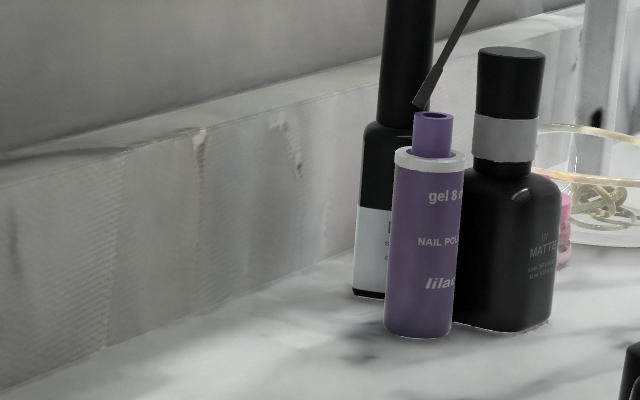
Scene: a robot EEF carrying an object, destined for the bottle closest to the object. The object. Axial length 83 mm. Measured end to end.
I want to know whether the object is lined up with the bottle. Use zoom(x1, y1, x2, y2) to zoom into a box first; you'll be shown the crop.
zoom(370, 0, 540, 170)
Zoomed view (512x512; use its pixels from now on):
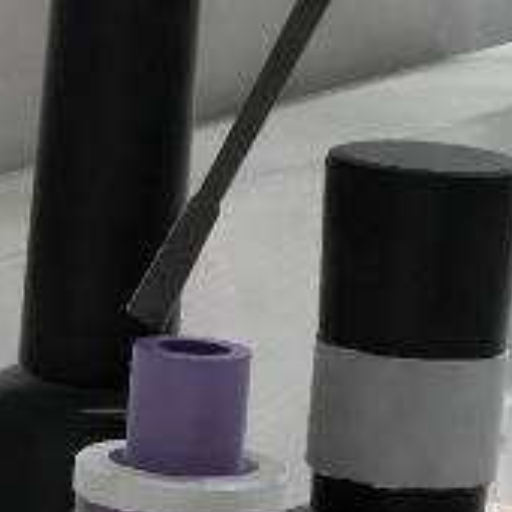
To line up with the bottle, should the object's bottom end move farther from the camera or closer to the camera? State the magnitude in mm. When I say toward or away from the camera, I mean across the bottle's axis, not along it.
farther, 1 mm
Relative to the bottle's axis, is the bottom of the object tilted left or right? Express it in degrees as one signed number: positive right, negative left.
-23
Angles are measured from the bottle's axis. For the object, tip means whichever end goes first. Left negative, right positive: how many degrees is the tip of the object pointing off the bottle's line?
-23°
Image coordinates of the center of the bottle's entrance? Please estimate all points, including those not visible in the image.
(192, 347)
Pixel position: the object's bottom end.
(144, 319)
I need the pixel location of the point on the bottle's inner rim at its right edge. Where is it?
(231, 350)
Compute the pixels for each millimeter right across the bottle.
10.7
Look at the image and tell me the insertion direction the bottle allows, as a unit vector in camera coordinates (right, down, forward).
[-0.07, 0.97, 0.23]
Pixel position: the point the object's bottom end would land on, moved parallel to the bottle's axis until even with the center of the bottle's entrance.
(142, 345)
